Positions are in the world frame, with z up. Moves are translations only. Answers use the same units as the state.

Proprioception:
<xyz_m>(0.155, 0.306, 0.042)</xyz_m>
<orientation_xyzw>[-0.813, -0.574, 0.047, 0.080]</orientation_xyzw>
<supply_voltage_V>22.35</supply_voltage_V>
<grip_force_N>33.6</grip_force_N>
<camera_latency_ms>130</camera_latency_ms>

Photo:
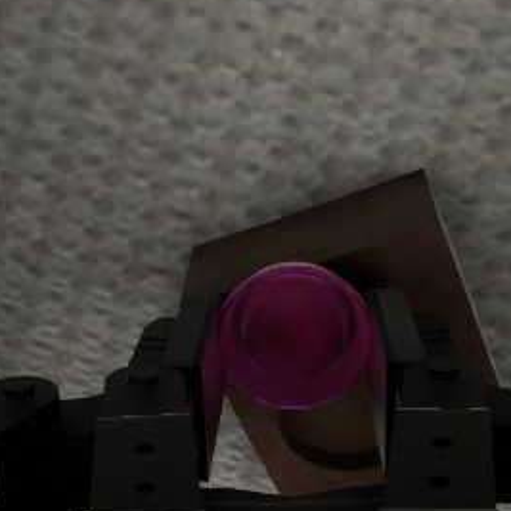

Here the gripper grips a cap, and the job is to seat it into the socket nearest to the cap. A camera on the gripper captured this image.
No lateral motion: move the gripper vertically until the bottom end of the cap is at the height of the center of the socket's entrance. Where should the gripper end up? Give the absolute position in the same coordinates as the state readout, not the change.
(0.155, 0.306, 0.035)
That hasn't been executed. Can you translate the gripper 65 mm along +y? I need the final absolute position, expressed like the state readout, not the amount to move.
(0.155, 0.371, 0.042)
